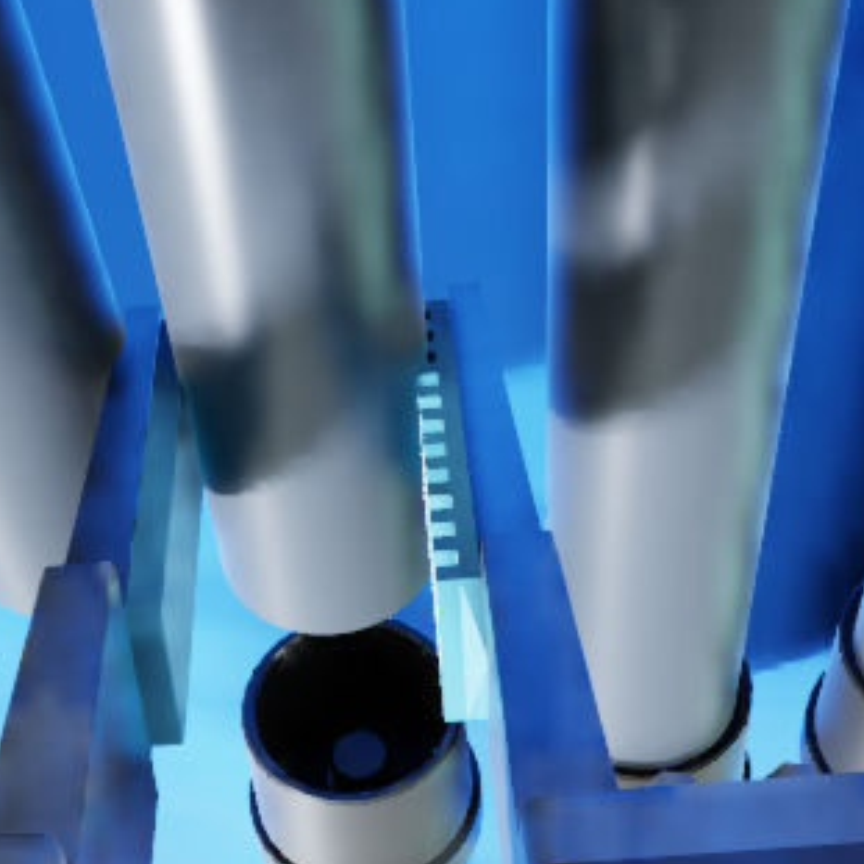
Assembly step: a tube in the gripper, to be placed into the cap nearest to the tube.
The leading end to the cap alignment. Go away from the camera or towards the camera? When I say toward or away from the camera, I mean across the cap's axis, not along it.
away

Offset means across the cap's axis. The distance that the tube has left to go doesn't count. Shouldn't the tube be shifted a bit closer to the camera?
No
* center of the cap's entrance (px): (351, 704)
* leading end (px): (330, 544)
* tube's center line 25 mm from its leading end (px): (309, 405)
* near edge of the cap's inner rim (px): (365, 791)
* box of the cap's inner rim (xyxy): [256, 623, 447, 790]
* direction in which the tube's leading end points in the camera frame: [0.06, 0.61, 0.79]
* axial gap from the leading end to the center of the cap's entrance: 38.4 mm
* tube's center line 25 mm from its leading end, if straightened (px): (308, 405)
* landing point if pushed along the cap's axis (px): (356, 715)
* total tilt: 0°
